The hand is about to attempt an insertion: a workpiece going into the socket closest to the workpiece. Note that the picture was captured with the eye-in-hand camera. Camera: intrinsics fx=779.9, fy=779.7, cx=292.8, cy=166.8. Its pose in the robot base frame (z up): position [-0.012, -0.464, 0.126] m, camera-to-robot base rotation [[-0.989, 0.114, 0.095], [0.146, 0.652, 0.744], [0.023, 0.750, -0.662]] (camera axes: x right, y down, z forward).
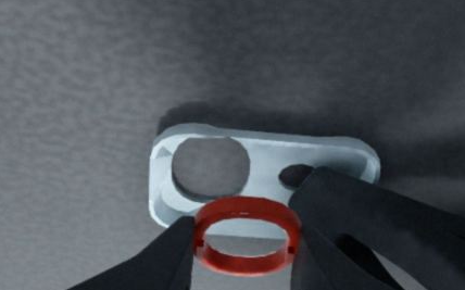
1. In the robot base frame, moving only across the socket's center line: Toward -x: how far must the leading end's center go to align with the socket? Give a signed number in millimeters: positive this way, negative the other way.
0.5
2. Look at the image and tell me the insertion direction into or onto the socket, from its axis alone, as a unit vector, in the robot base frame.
[0.00, 0.00, -1.00]
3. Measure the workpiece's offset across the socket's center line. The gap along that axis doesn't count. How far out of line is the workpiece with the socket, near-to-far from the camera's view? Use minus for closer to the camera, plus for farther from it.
-14.8 mm
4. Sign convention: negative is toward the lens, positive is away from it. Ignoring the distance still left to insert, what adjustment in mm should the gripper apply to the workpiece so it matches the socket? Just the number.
14.8
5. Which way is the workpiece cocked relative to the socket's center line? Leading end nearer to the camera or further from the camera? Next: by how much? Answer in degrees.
9° nearer
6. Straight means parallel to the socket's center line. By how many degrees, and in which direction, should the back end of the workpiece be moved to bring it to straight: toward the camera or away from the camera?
9°, toward the camera
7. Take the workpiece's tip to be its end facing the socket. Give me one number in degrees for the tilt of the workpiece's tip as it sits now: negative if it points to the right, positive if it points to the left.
-2°
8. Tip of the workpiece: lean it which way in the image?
Left
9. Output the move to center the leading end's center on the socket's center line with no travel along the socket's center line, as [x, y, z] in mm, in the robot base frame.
[-0.5, 15.2, 0.0]
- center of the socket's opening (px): (262, 190)
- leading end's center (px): (246, 230)
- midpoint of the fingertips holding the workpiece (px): (244, 246)
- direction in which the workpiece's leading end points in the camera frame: [0.02, -0.84, 0.54]
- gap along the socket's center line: 22.7 mm
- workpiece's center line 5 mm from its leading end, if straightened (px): (246, 250)
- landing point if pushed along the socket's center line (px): (248, 148)
